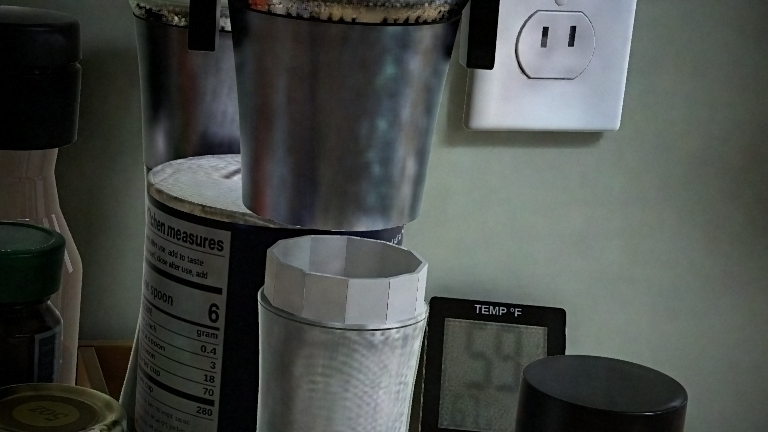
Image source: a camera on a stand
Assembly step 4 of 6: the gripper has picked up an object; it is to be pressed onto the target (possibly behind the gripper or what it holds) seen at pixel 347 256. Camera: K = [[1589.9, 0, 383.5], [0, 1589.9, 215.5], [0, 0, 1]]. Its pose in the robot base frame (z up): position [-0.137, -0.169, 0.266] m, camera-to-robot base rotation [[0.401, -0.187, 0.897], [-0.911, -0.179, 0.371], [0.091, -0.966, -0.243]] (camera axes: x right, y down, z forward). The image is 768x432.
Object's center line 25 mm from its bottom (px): (337, 114)
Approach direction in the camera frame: [-0.09, 0.97, 0.24]
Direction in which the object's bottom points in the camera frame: [-0.07, 0.96, 0.27]
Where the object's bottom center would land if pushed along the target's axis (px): (327, 259)
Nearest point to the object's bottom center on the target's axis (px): (352, 202)
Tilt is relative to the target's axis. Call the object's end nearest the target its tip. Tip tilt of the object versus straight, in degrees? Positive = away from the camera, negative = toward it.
+2°
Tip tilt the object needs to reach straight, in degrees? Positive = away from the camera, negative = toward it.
-2°
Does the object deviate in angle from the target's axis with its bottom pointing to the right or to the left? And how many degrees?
1° right
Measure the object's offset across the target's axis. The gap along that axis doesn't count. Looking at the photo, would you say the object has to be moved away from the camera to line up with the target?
Yes
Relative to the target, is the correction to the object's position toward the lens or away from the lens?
Away from the lens
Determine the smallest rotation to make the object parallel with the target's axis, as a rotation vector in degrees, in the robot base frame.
[0, 2, 0]
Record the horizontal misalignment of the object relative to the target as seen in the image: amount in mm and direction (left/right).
5.5 mm left
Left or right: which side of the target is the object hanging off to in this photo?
left
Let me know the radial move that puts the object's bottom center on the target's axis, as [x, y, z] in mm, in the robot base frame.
[7.0, -2.9, 0.0]
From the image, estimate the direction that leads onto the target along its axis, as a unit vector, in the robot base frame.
[0.00, 0.00, -1.00]
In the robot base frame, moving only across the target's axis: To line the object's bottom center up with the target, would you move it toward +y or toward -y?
-y
